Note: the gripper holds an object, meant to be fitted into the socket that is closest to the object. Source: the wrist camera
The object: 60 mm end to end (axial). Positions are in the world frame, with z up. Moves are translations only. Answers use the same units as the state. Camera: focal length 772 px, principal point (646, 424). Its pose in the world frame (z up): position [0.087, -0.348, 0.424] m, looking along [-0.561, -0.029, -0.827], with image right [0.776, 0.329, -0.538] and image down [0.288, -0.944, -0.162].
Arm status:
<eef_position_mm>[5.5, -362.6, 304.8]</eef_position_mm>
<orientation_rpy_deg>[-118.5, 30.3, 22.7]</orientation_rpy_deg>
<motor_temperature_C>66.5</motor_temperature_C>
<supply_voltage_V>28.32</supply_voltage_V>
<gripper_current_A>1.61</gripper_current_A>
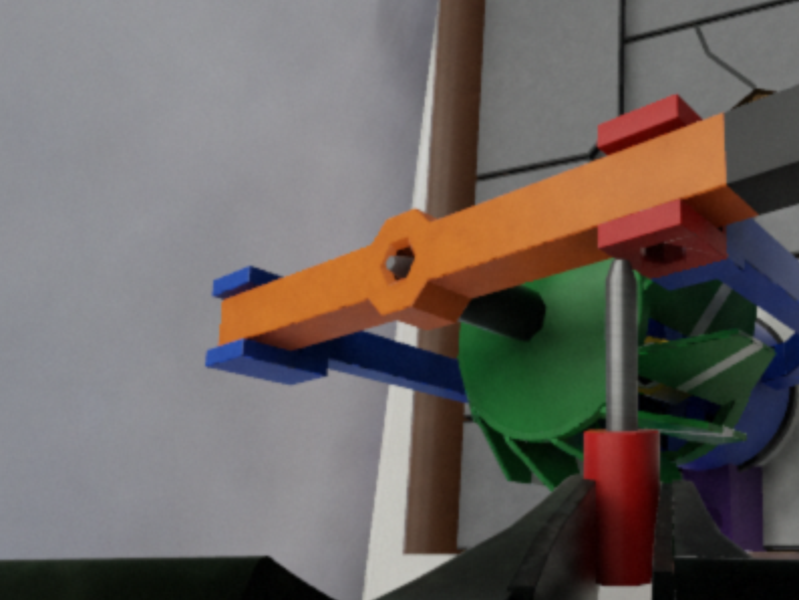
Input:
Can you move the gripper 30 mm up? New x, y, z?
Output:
[5.5, -362.6, 334.8]

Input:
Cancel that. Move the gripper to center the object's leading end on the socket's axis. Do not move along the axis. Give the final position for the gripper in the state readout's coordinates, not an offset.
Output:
[11.1, -360.1, 299.6]
